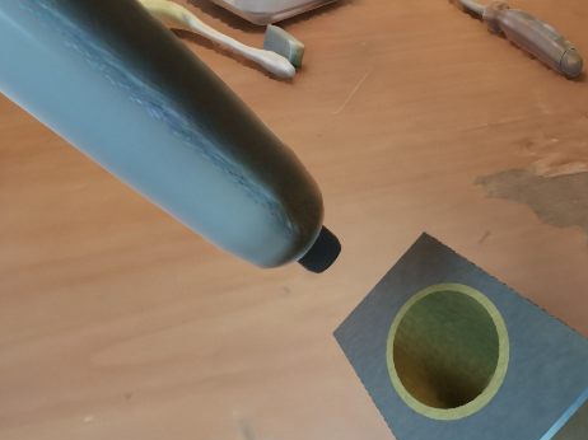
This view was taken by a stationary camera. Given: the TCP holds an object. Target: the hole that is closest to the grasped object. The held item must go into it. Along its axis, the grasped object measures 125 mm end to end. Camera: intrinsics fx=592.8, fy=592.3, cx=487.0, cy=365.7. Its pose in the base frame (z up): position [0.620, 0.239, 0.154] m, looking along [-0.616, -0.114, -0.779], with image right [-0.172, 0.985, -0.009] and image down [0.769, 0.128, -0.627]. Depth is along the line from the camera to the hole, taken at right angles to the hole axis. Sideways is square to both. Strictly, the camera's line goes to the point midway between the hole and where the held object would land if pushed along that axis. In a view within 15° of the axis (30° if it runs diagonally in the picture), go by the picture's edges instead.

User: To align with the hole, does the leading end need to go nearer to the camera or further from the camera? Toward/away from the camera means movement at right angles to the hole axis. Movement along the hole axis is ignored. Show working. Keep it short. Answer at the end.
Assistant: Leading end at (328, 258), hole at (440, 343)
Gap along the axis ≈ 24.7 mm
Pushed straight in, it lands at (424, 339)
Its miss has a component of 15.1 px further from the camera
Scale that way ≈ 2.7 px/mm
Offset = 15.1 / 2.7 = 5.6 mm
=> Nearer
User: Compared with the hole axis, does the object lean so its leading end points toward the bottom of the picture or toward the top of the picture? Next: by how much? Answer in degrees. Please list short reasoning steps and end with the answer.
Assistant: Leading end at (328, 258)
30 mm back along its center line: (165, 122)
If it were straight, that would be at (165, 121)
The difference has a component of 0.7 px toward the bottom of the picture
At about 7.12 px/mm, that's 0.7 / 7.12 = 0.1 mm
Its rear end leans asin(0.1 / 30) = 0° that way
=> 0 degrees
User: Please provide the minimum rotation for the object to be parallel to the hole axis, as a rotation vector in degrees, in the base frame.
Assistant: [0, 0, 0]
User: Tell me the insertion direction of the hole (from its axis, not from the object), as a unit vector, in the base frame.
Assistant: [-0.06, 0.59, -0.80]
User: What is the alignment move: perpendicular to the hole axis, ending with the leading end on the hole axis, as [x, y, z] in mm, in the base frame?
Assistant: [2.9, 4.1, 2.8]
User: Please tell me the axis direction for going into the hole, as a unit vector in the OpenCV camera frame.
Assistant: [0.60, 0.53, 0.60]
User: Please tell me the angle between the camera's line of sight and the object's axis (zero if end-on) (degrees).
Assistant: 72 degrees
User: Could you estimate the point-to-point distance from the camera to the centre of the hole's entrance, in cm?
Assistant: 11.2 cm
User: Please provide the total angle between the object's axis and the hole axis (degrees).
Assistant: 0 degrees
